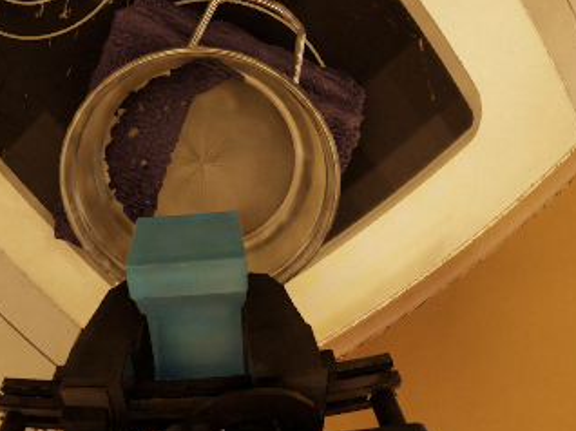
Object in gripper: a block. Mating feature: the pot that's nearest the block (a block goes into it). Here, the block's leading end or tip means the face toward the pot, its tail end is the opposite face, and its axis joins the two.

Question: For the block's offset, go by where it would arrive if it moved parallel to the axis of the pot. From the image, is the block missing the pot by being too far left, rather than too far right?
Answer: No
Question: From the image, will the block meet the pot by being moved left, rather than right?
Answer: Yes
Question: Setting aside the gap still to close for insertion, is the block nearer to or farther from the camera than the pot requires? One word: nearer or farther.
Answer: farther
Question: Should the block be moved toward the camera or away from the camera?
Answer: toward the camera
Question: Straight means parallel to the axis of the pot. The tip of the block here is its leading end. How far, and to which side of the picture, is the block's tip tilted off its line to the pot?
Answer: 4° to the left
